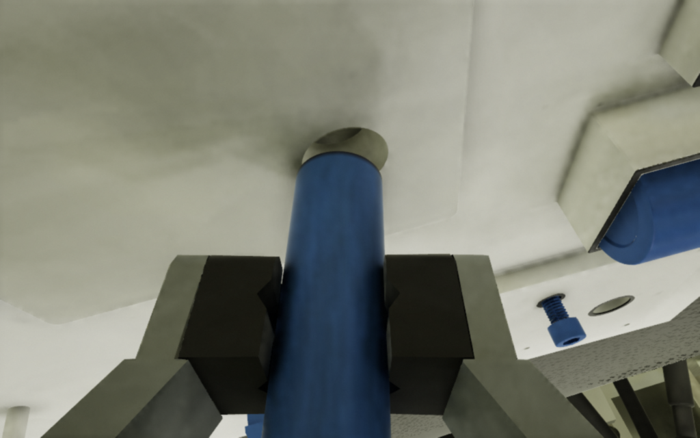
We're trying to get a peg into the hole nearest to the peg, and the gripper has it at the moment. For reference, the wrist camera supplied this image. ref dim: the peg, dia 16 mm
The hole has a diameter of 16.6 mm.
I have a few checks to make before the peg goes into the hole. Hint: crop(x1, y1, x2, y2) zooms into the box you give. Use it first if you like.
crop(110, 10, 530, 430)
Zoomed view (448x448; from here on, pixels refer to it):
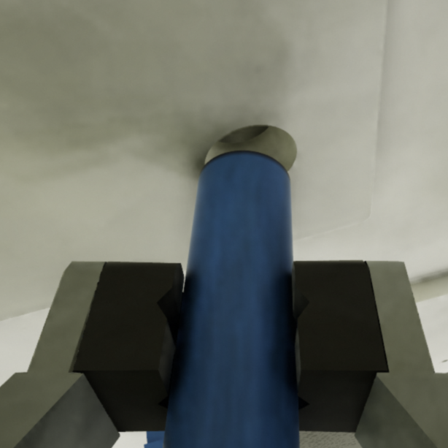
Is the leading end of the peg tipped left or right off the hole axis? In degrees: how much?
13° right
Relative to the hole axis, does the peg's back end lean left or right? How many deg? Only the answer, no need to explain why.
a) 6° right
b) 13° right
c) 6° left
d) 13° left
d
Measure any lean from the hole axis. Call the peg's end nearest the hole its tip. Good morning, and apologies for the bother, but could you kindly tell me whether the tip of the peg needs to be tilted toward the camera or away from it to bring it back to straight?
Toward
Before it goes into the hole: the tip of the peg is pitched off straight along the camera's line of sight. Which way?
Away from the lens
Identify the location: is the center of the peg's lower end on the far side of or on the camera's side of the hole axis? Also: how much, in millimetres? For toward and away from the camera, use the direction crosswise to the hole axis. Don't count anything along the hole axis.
0.7 mm to the camera's side
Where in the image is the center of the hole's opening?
[251, 161]
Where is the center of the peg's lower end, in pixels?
[244, 182]
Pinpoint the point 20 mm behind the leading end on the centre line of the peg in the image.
[239, 280]
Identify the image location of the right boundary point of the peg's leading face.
[290, 177]
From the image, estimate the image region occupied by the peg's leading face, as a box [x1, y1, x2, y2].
[198, 148, 290, 212]
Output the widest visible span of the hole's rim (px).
93
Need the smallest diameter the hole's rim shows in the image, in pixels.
62
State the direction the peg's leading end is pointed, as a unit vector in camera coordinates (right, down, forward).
[0.02, -0.78, 0.63]
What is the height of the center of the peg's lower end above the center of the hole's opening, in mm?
5.0
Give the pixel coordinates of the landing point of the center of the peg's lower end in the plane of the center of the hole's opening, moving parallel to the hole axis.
[239, 162]
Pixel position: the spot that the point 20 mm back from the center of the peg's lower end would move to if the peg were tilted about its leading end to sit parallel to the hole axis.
[271, 282]
